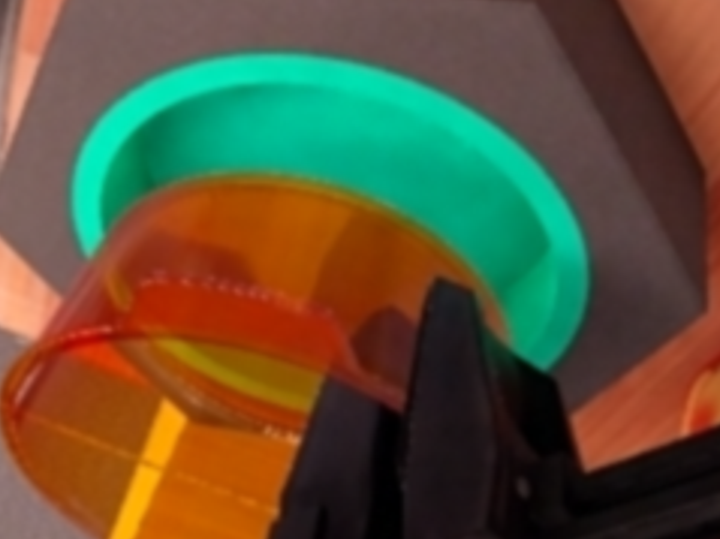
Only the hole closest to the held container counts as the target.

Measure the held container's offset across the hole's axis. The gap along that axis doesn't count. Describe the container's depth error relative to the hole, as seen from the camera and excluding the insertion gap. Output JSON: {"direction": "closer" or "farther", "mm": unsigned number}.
{"direction": "farther", "mm": 12.2}
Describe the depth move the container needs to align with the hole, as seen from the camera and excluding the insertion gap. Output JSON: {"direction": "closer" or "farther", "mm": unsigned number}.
{"direction": "closer", "mm": 12.2}
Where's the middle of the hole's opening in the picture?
[320, 267]
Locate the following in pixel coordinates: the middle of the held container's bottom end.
[302, 320]
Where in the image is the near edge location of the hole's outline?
[374, 96]
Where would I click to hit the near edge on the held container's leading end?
[346, 180]
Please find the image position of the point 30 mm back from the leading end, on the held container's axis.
[258, 454]
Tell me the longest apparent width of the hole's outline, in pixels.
465 px
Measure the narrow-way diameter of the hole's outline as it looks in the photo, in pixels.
307 px
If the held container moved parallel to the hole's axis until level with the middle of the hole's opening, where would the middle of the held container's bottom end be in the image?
[306, 307]
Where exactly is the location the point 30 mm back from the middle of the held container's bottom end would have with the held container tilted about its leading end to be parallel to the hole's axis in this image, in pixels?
[260, 455]
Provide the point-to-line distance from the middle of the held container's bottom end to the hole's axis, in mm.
12.2 mm
